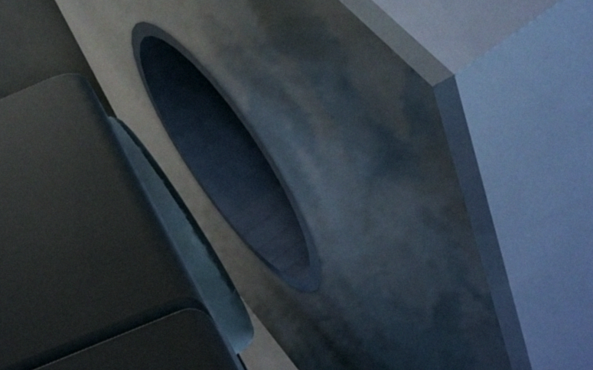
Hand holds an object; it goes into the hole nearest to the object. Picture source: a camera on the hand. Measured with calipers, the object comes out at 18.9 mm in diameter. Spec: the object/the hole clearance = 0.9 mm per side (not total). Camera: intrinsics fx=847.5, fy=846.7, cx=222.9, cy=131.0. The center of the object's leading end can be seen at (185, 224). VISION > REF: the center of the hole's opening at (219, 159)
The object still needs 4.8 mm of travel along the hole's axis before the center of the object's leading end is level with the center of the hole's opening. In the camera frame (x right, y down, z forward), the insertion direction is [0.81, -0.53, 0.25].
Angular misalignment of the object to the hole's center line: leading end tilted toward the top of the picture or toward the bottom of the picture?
down
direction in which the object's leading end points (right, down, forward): [0.83, -0.52, 0.18]
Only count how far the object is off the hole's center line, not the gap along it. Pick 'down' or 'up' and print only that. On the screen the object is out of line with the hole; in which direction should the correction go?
up
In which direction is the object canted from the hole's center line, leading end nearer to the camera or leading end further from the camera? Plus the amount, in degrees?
4° nearer
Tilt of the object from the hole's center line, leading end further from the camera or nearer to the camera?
nearer
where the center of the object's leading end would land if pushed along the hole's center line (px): (238, 188)
